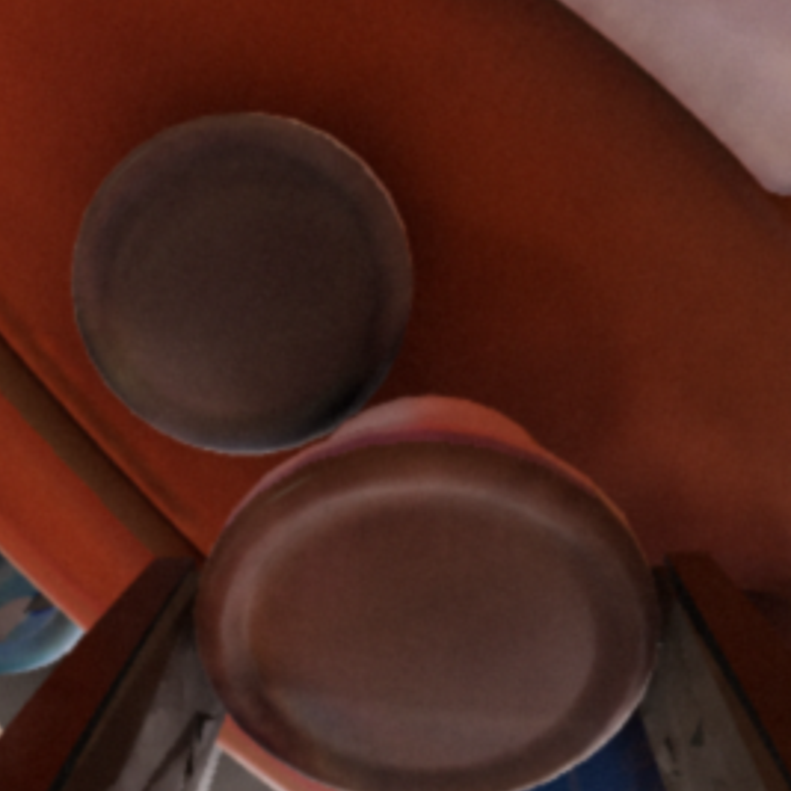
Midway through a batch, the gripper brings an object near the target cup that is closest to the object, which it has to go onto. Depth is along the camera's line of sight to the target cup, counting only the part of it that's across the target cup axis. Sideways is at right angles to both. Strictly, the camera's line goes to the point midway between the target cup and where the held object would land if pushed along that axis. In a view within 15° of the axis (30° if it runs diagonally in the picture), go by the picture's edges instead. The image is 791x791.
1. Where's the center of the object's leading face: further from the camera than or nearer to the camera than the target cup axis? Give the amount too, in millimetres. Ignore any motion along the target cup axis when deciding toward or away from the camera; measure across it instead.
13.7 mm further

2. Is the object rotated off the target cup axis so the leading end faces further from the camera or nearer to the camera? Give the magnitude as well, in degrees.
1° further

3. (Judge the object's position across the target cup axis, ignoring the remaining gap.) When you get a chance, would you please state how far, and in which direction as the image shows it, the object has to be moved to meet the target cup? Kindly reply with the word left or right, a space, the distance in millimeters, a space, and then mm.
left 30.5 mm
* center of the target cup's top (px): x=228, y=295
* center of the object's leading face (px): x=431, y=516
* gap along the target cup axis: 7.4 mm
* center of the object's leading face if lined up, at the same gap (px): x=209, y=313
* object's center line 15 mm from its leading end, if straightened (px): x=428, y=596
